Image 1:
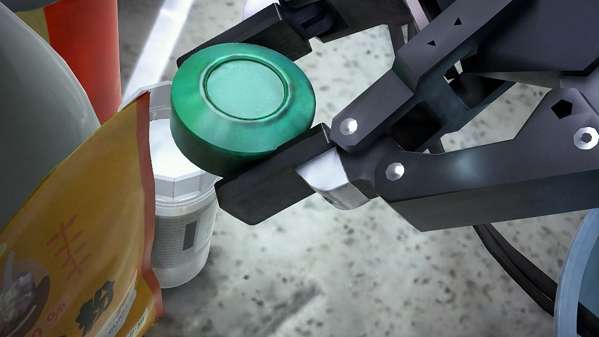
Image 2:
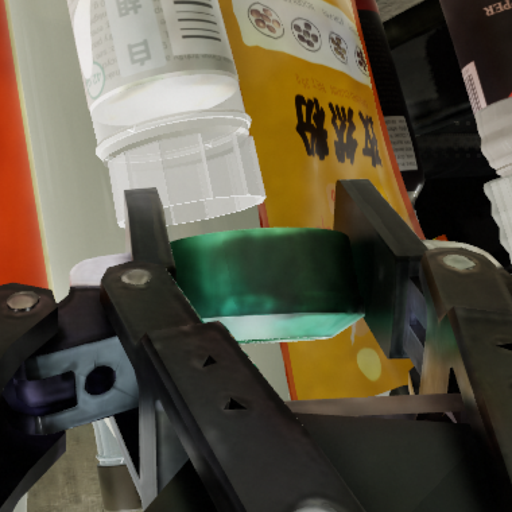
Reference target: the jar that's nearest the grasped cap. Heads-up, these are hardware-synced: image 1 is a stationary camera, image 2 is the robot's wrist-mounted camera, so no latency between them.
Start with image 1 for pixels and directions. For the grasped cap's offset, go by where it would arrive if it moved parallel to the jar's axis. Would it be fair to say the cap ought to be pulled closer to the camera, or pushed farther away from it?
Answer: pushed
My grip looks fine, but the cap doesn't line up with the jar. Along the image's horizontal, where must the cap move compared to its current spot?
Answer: To the left of it.
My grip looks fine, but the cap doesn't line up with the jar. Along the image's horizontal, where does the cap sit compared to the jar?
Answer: To the right of it.
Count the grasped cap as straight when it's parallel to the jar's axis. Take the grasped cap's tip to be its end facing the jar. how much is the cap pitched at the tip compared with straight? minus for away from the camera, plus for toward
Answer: +8°
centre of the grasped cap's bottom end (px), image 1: (237, 126)
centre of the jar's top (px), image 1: (171, 129)
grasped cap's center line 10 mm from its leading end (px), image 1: (241, 106)
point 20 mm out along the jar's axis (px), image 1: (172, 96)
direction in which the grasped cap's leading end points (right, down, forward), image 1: [-0.15, 0.56, 0.81]
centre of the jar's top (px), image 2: (191, 213)
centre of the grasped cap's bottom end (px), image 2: (250, 244)
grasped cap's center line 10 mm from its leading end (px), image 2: (255, 292)
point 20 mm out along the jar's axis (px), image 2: (208, 298)
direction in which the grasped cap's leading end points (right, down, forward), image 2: [-0.04, -0.95, 0.32]
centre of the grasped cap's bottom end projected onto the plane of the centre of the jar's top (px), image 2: (239, 193)
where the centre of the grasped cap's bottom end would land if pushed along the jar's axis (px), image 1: (234, 143)
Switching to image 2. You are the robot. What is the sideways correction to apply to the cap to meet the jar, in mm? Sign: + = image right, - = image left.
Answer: -12 mm
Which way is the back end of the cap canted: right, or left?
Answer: It's canted left.
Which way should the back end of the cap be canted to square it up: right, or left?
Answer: It should be canted right.
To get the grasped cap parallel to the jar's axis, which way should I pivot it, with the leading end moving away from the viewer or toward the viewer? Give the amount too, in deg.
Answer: 4 degrees toward
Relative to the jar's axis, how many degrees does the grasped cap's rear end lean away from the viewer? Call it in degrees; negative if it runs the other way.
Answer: -4
